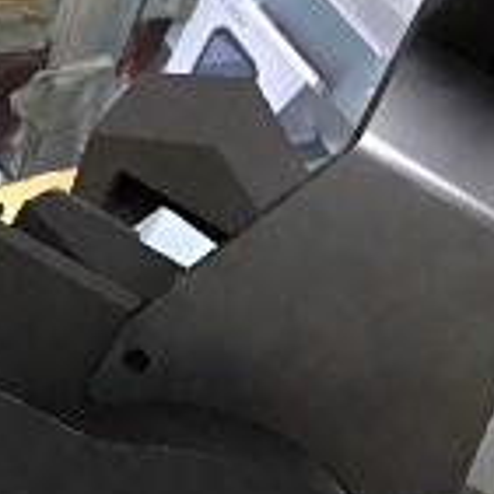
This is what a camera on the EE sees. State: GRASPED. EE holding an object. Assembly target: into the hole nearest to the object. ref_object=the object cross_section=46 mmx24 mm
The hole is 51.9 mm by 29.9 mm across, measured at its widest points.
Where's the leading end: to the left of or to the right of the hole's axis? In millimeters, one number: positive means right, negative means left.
15
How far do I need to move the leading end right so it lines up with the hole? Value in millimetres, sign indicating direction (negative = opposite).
-15
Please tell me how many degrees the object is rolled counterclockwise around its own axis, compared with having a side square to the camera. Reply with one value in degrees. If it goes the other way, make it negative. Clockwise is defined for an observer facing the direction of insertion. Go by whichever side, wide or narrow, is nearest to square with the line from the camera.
-21.3
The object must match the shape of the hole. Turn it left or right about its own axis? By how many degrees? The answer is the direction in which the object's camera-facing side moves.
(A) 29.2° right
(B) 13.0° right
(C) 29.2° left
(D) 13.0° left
D
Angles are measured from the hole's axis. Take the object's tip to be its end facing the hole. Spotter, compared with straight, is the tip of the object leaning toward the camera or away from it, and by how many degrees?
Toward the camera, 10.0°
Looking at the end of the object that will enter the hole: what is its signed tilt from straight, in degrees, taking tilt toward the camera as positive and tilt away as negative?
10.0°
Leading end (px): (198, 249)
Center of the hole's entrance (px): (164, 227)
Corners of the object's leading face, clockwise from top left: (136, 224), (165, 202), (262, 276), (226, 289)
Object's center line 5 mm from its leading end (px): (193, 260)
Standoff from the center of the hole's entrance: 5 mm
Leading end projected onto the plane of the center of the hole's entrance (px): (202, 241)
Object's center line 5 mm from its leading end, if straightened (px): (193, 259)
